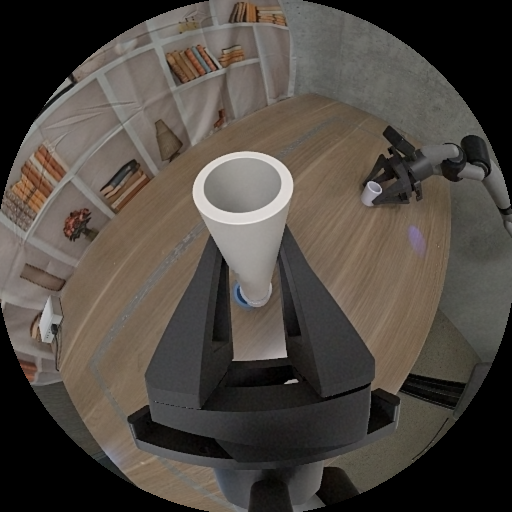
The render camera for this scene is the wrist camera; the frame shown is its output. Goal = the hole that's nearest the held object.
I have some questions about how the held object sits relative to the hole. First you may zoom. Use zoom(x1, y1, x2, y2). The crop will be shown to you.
zoom(210, 240, 310, 340)
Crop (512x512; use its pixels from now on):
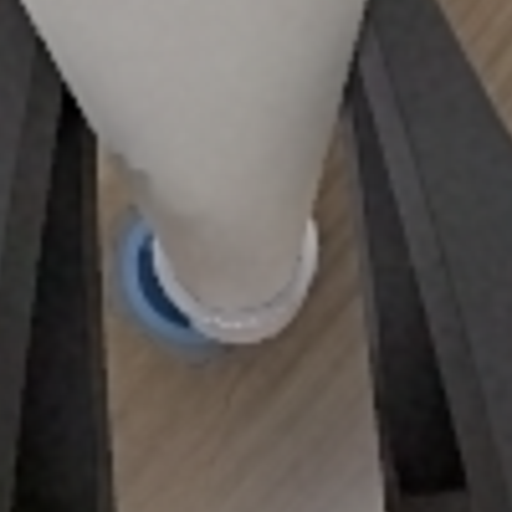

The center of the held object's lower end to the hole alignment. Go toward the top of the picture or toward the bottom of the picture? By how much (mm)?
Up, 5 mm

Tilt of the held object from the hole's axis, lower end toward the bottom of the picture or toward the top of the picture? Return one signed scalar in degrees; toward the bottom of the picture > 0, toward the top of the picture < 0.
-2.3

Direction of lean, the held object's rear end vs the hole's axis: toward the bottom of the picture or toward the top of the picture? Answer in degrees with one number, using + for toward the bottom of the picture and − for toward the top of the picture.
+2.3
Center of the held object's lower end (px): (239, 276)
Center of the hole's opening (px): (201, 264)
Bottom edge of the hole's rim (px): (200, 329)
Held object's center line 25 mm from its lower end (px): (237, 259)
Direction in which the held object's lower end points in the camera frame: [0.02, 0.35, 0.94]

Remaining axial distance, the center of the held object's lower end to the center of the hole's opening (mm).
Unclear from nearly end-on: probably 0 to 19 mm. A side view would settle it.
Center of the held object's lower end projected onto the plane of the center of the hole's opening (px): (243, 284)
